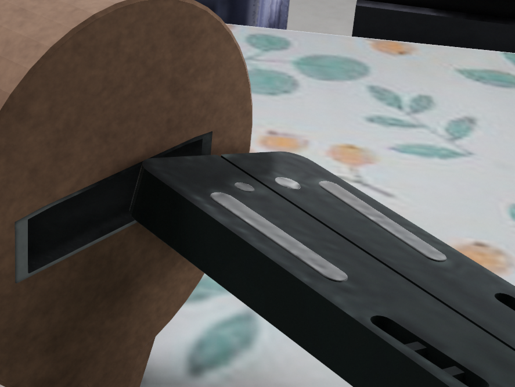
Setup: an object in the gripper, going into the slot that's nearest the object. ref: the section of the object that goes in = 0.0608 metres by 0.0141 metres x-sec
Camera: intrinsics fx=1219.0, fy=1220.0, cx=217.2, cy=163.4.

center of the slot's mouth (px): (120, 201)
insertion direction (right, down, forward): [-0.76, -0.35, 0.55]
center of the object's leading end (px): (211, 177)
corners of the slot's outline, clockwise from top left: (27, 217), (202, 136), (199, 187), (27, 274)
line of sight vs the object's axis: 51 degrees
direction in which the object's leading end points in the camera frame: [-0.64, -0.43, 0.63]

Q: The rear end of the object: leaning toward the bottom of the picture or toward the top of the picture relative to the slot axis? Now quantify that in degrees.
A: 7 degrees down

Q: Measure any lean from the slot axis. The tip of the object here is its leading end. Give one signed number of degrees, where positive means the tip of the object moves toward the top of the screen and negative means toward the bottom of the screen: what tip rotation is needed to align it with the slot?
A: -7

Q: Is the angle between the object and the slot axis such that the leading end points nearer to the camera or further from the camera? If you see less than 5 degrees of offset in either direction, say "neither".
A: further

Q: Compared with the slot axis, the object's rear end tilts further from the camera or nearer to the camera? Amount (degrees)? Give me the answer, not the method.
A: 6 degrees nearer
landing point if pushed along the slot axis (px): (195, 169)
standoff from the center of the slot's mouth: 5.7 mm

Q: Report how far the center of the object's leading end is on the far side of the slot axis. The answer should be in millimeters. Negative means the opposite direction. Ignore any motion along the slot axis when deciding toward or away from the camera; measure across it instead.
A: 24.3

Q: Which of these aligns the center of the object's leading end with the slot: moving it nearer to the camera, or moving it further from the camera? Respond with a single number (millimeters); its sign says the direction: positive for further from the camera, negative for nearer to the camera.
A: -24.3
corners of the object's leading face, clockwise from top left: (139, 158), (288, 150), (274, 193), (126, 207)
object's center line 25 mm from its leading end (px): (274, 220)

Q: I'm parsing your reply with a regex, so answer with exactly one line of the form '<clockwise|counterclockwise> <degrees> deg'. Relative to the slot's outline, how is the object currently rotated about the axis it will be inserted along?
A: clockwise 13 deg

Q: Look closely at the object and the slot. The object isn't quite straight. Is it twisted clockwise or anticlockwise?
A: clockwise
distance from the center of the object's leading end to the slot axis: 29.1 mm
